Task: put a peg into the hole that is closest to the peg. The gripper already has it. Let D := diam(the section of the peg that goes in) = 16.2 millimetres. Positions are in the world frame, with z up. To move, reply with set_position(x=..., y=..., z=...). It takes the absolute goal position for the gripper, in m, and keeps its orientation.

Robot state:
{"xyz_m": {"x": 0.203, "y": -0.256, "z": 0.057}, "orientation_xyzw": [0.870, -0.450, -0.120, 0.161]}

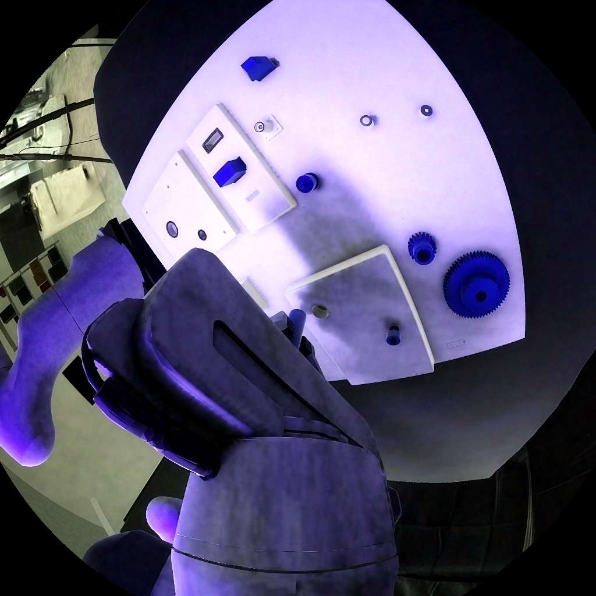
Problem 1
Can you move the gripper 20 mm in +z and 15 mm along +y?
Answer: set_position(x=0.203, y=-0.241, z=0.077)
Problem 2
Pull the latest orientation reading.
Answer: [0.870, -0.450, -0.120, 0.161]
